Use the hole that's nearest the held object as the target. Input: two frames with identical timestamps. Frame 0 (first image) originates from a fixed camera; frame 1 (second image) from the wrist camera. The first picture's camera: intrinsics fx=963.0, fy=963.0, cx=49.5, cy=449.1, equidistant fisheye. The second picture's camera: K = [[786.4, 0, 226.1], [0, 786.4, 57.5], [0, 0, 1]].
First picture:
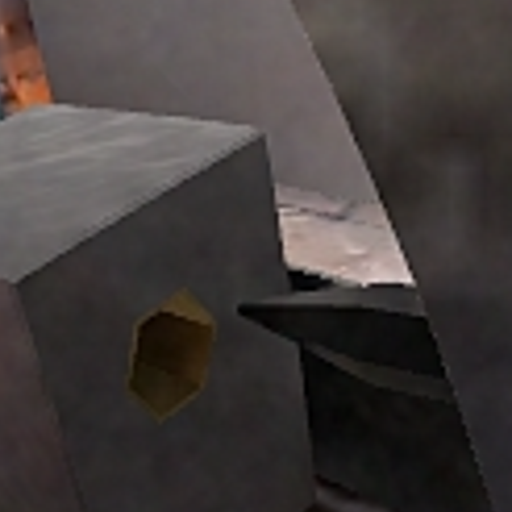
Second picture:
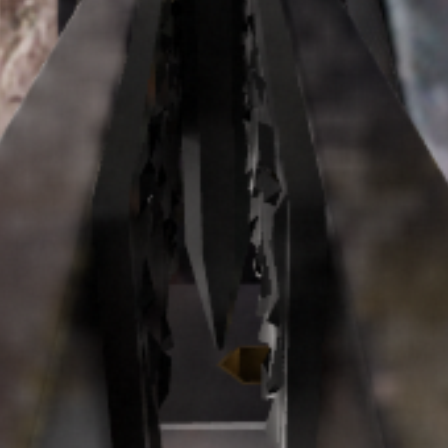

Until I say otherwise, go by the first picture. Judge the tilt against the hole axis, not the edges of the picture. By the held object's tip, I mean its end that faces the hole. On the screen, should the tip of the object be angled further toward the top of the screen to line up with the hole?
Yes
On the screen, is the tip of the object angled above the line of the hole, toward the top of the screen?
No
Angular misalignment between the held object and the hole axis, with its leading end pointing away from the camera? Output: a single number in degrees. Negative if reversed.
+2
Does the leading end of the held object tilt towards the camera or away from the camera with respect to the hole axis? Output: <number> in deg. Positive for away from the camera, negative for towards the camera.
+2
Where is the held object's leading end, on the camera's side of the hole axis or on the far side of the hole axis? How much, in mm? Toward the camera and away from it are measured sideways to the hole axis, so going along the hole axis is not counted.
Far side, 2.4 mm
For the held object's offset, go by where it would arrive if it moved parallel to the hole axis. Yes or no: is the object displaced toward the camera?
No
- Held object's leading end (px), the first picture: [239, 308]
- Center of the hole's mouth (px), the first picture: [172, 356]
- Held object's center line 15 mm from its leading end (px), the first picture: [393, 335]
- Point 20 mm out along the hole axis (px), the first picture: [371, 431]
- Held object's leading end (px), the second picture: [220, 348]
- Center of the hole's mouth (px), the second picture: [261, 363]
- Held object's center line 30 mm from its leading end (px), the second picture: [214, 113]
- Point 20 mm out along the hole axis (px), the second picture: [264, 210]
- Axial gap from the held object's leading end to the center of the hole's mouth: 3.3 mm
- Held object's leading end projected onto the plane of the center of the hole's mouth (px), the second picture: [219, 374]
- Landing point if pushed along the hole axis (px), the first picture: [210, 299]
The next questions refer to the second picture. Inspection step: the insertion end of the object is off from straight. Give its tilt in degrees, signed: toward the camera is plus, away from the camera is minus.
-6°
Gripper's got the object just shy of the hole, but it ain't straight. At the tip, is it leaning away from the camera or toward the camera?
Away
